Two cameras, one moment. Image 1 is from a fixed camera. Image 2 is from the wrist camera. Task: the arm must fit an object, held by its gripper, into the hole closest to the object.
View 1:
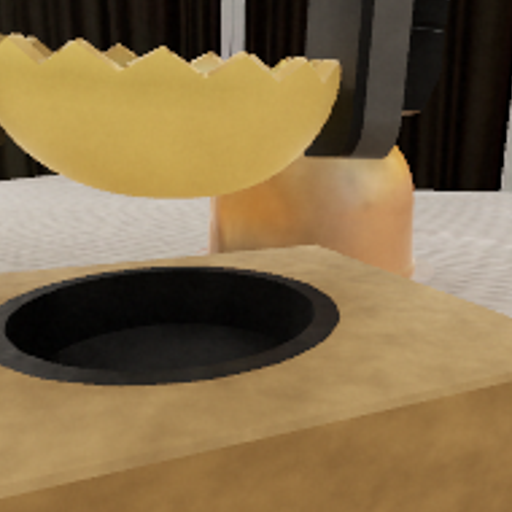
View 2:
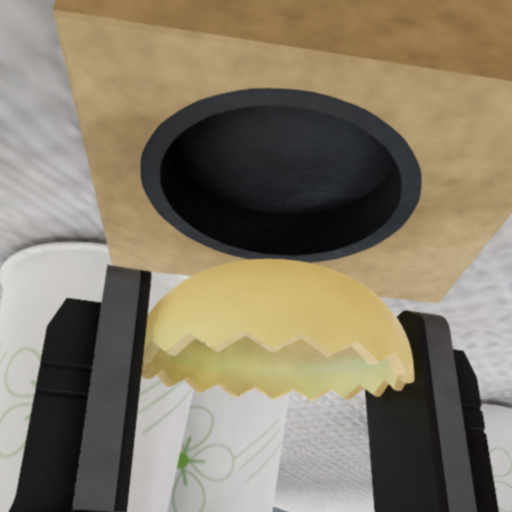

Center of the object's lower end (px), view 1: [163, 184]
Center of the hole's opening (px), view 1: [165, 306]
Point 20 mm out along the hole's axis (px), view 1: [159, 175]
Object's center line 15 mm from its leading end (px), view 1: [164, 75]
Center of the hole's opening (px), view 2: [281, 193]
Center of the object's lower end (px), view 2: [279, 277]
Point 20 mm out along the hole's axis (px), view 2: [275, 285]
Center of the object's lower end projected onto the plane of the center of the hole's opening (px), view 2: [284, 192]
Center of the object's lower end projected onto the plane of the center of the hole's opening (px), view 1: [168, 305]
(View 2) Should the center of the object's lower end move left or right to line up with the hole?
Left
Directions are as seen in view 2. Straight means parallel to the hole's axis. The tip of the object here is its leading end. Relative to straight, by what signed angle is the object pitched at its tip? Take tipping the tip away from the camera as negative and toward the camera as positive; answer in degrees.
+9°
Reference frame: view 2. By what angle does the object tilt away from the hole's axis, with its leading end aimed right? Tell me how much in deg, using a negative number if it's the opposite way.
0
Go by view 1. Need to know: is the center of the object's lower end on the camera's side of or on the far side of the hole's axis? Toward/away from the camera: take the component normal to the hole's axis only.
Far side
